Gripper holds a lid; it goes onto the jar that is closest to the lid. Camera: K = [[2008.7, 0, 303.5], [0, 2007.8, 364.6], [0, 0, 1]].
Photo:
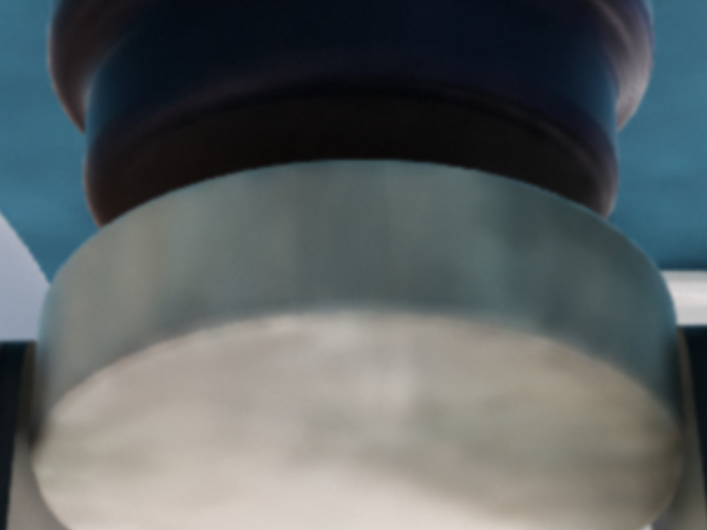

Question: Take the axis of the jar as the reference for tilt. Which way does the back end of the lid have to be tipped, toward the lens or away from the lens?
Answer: Away from the lens
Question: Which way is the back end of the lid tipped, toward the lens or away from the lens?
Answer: Toward the lens
